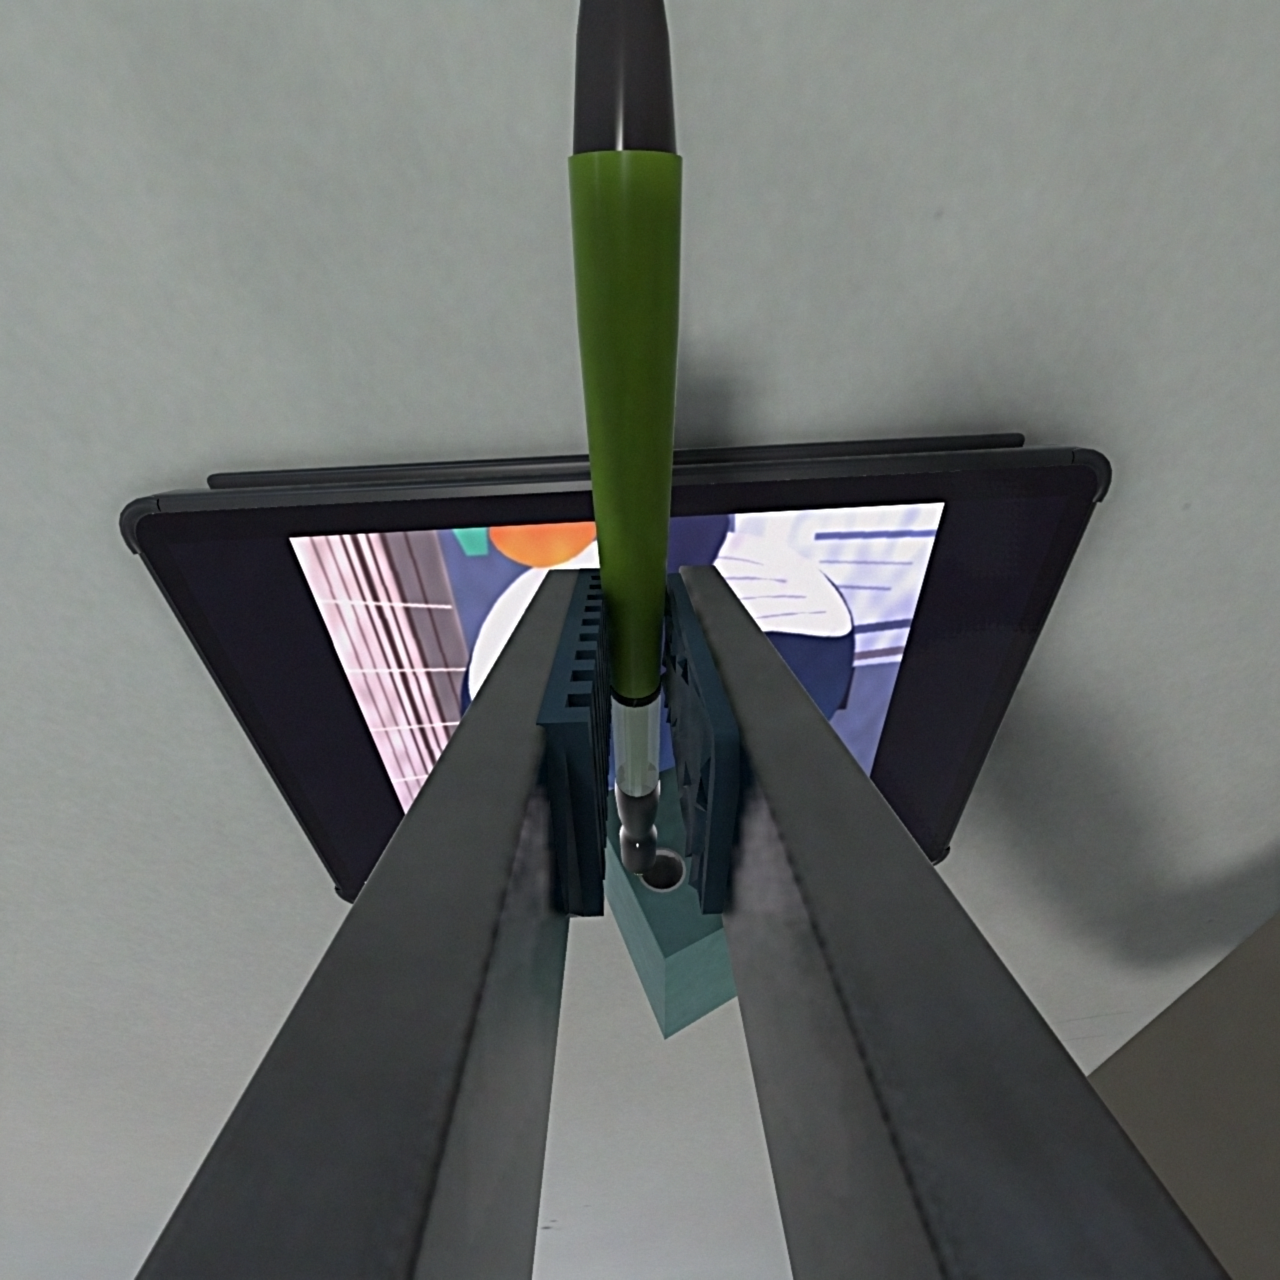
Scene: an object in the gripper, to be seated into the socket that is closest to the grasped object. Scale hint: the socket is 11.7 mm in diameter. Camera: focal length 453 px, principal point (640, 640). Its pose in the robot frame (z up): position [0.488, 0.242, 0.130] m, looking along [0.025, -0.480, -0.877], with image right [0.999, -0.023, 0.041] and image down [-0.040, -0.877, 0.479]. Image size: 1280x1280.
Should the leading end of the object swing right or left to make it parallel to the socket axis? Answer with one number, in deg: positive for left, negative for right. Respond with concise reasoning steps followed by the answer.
Leading end at (638, 858)
50 mm back along its center line: (636, 750)
If it were straight, that would be at (633, 711)
The difference has a component of 3.8 px right
At about 4.76 px/mm, that's 3.8 / 4.76 = 0.8 mm
Its back end leans asin(0.8 / 50) = 1° that way, so its leading end points left
=> -1

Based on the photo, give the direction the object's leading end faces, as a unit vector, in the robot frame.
[-0.01, -0.98, -0.22]

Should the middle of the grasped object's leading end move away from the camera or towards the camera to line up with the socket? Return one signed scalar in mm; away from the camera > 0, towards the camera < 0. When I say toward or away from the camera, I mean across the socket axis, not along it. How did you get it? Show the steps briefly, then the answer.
Leading end at (638, 858), socket at (661, 868)
Gap along the axis ≈ 3.9 mm
Pushed straight in, it lands at (639, 867)
Its miss has a component of 1.5 px away from the camera
Scale that way ≈ 3.34 px/mm
Offset = 1.5 / 3.34 = 0.4 mm
=> -0.4

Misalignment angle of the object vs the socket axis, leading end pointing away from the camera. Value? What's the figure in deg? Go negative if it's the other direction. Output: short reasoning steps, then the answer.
Leading end at (638, 858)
50 mm back along its center line: (636, 750)
If it were straight, that would be at (633, 711)
The difference has a component of 34.0 px towards the camera
At about 3.12 px/mm, that's 34.0 / 3.12 = 10.9 mm
Its back end leans asin(10.9 / 50) = 13° that way, so its leading end points away from the camera
=> +13

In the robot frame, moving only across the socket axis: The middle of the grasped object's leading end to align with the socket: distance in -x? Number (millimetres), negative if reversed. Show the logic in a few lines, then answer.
Move right ≈ 6.2 mm, along [1.00, 0.00, 0.04]
Move away from the camera ≈ -0.4 mm, along [0.04, 0.00, -1.00]
x: 6.2 × 1.0 + -0.4 × 0.04 = 6.2 mm
=> -6.2

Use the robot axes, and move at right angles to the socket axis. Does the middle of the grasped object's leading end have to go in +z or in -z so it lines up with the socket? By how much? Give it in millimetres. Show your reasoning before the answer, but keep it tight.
Move right ≈ 6.2 mm, along [1.00, 0.00, 0.04]
Move away from the camera ≈ -0.4 mm, along [0.04, 0.00, -1.00]
z: 6.2 × 0.04 + -0.4 × -1.0 = 0.6 mm
=> 0.6 mm +z

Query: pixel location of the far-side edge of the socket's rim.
(660, 849)

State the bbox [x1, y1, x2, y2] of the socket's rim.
[640, 850, 682, 889]

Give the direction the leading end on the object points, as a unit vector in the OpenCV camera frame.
[0.01, 0.75, 0.66]
